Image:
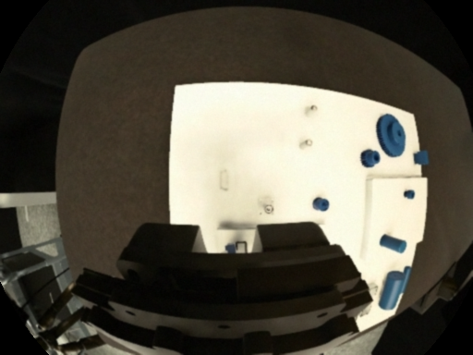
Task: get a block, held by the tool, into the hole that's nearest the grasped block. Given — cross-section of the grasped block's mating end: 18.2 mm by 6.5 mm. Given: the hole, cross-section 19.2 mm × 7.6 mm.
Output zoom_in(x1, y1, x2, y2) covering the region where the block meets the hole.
zoom_in(180, 190, 280, 290)
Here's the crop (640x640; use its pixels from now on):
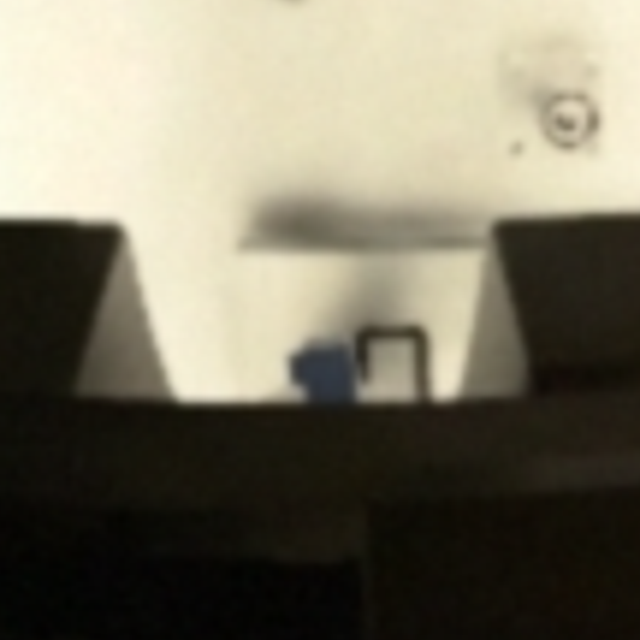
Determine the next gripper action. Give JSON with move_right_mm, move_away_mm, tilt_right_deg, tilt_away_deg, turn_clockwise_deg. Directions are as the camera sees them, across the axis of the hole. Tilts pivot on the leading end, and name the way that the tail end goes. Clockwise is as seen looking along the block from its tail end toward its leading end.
{"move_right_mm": 9.3, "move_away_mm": 2.5, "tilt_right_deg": -1, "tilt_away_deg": 3, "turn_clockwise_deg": 9}
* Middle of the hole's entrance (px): (392, 395)
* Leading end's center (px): (332, 392)
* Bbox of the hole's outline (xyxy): [368, 338, 416, 449]
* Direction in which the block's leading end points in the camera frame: [-0.03, 0.09, 1.00]
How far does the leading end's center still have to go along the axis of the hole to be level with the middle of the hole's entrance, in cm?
Unclear from this far: about 0.00 to 1.80 cm. A closer look would help.
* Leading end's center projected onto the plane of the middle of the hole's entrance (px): (333, 383)
